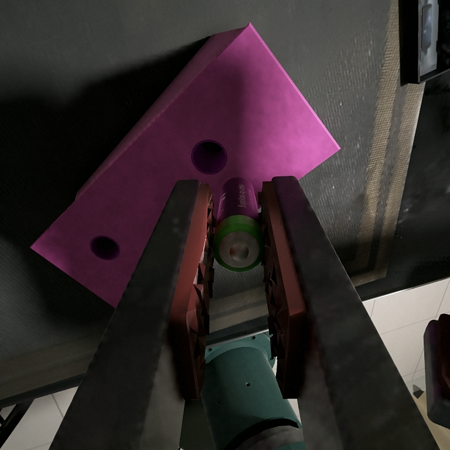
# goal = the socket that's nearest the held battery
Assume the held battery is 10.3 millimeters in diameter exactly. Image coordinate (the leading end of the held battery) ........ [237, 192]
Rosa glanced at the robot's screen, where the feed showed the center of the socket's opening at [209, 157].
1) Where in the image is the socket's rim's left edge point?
[193, 155]
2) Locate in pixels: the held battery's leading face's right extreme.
[253, 194]
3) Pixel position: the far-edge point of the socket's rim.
[207, 172]
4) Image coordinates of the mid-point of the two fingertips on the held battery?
[236, 214]
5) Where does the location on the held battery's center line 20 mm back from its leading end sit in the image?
[238, 212]
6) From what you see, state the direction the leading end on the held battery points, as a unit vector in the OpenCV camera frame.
[0.03, -0.35, 0.94]
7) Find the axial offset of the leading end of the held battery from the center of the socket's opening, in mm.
33
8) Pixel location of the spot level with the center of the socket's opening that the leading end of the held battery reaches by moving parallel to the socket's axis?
[238, 158]
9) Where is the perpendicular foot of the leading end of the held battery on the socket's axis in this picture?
[200, 191]
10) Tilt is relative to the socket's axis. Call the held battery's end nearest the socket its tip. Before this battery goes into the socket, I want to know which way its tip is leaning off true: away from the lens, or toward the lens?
Away from the lens
